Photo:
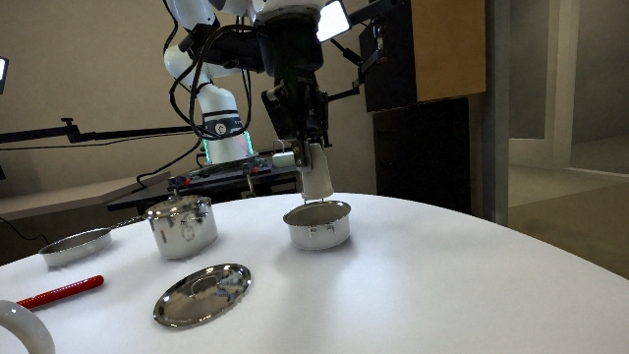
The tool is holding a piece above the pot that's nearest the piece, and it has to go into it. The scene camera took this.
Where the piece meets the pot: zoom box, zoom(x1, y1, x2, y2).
zoom(250, 120, 370, 240)
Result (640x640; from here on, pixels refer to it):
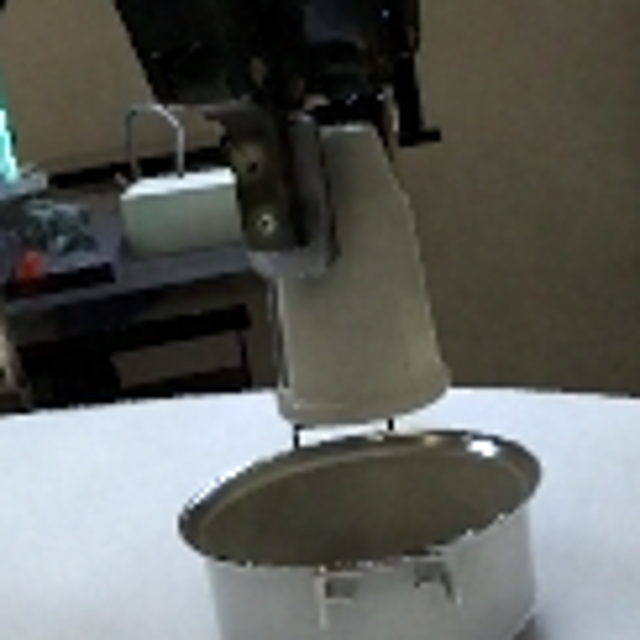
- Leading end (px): (364, 399)
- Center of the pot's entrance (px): (359, 490)
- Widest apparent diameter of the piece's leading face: 174 px
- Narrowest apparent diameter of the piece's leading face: 49 px
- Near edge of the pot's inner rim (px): (369, 558)
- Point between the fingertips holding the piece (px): (337, 257)
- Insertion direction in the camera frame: [0.16, 0.97, 0.20]
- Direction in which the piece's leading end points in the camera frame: [0.16, 0.97, 0.21]
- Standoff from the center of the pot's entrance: 27 mm
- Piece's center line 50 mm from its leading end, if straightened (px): (334, 213)

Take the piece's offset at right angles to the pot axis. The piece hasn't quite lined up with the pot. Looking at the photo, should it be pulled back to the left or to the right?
It should be pulled back to the left.

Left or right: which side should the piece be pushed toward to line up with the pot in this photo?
left

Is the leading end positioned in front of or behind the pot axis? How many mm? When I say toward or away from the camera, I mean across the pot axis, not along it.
Hard to tell from this view: probably between 21 mm in front and 4 mm in front. I'd look again from closer, or from another side.
